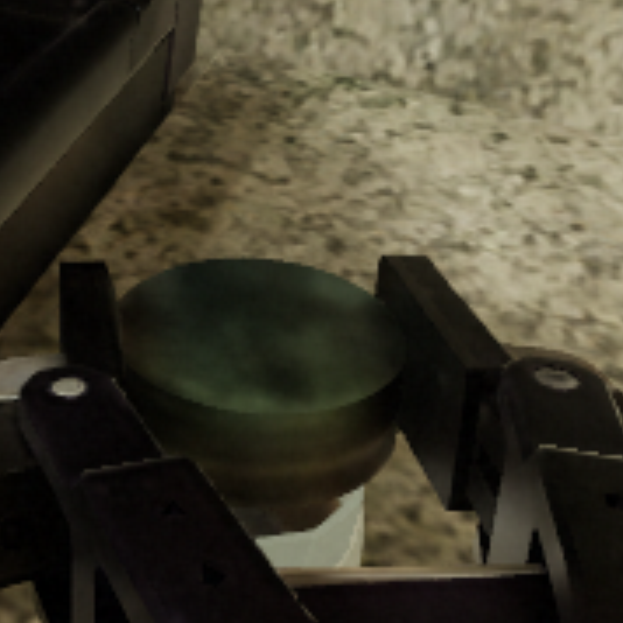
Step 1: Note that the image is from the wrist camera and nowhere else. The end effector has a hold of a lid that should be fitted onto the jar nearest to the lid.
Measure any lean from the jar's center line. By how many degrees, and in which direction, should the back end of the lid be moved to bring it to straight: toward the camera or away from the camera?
7.8°, toward the camera

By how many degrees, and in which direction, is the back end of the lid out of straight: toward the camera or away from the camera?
7.8°, away from the camera

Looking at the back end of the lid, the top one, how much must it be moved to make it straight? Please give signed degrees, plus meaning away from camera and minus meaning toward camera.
-7.8°

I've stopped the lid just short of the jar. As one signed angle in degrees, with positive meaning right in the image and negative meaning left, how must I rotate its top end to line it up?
5.9°

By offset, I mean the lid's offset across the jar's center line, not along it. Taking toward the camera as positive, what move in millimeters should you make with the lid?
2.1 mm
